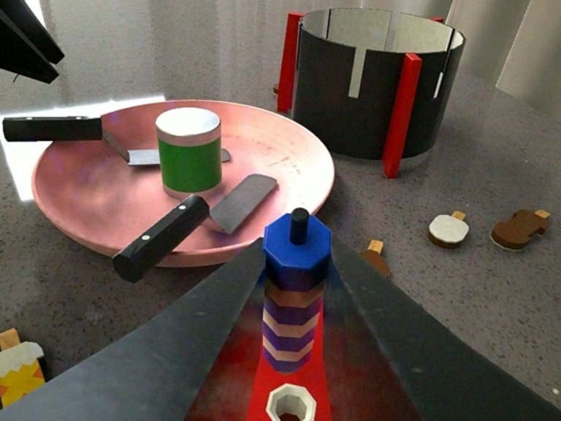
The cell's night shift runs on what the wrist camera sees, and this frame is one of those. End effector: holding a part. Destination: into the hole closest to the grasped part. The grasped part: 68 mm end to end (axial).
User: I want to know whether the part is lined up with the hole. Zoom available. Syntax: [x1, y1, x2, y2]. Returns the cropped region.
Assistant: [170, 211, 380, 421]
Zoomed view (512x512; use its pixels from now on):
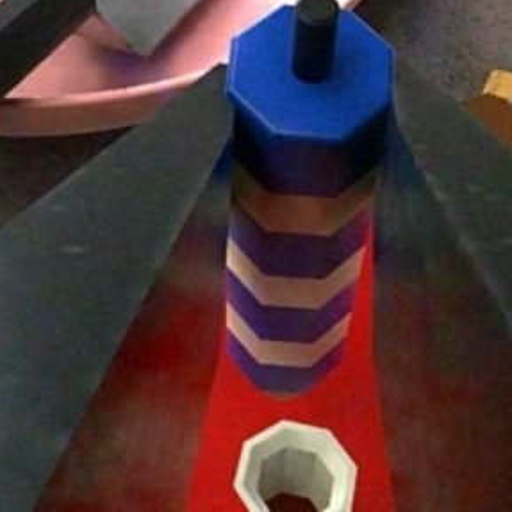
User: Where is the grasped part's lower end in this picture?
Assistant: [281, 374]
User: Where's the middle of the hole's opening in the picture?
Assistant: [296, 476]
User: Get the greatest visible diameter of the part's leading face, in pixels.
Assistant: 57 px
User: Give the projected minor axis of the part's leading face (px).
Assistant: 56 px
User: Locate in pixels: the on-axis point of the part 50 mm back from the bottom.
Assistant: [303, 147]
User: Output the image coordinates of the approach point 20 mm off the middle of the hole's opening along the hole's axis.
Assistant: [310, 376]
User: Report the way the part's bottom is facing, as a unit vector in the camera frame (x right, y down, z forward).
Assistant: [-0.03, 0.63, 0.78]
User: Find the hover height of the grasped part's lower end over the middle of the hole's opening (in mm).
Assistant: 14.1 mm
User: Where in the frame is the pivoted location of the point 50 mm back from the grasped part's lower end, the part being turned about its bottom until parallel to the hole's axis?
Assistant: [320, 33]
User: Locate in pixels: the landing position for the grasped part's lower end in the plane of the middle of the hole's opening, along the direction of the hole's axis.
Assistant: [273, 443]
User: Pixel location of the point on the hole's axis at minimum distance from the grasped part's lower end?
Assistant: [306, 408]
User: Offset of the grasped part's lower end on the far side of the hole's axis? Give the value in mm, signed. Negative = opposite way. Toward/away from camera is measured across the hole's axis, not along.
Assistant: +3.8
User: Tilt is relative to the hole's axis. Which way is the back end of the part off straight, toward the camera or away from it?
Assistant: Toward the camera, by 15°.
